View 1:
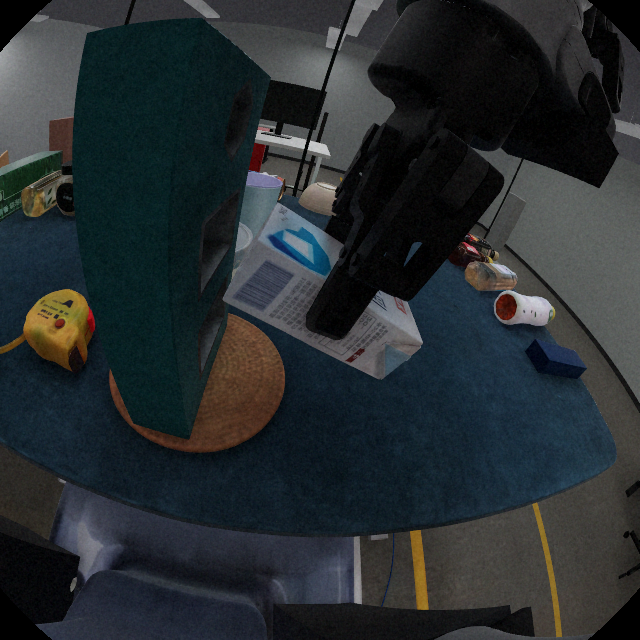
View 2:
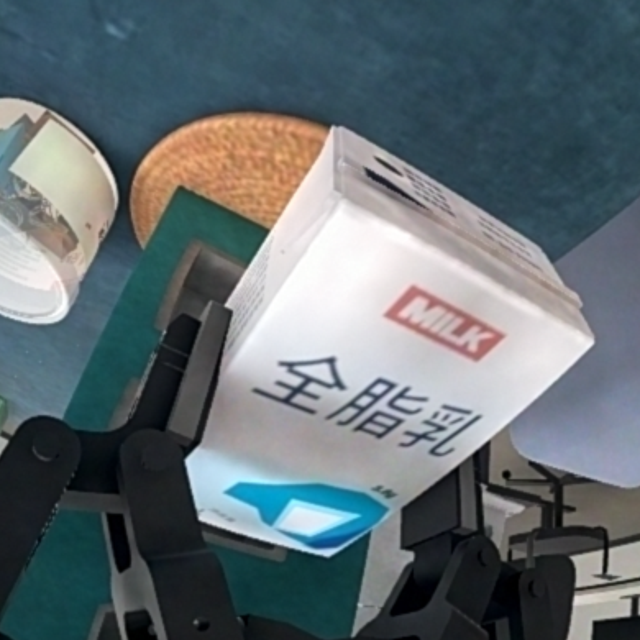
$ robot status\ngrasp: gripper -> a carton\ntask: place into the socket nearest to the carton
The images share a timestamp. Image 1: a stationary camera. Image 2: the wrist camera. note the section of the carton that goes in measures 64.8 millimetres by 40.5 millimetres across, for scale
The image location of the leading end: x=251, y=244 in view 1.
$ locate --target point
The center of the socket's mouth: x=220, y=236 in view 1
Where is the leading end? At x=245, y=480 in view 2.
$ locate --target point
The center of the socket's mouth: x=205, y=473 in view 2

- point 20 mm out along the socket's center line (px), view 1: x=252, y=243
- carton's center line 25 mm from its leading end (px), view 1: x=288, y=266
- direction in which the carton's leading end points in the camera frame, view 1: [-0.82, -0.45, -0.35]
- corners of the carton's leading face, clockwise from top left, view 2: x=168, y=397, x=330, y=461, x=329, y=560, x=137, y=498
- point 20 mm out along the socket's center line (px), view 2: x=223, y=464
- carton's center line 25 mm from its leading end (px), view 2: x=282, y=442
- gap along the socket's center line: 20.7 mm
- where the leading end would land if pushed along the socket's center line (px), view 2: x=225, y=488
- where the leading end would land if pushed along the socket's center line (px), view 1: x=216, y=237
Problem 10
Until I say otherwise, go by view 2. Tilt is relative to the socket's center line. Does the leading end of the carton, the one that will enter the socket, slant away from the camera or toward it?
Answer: toward
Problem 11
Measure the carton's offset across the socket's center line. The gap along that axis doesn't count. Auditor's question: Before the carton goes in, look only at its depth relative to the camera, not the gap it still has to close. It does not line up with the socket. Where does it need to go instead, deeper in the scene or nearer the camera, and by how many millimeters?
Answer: Nearer the camera, 4.2 mm
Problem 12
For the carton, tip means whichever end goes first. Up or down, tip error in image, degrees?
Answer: Down 14°
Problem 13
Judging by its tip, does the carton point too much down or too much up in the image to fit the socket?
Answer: down
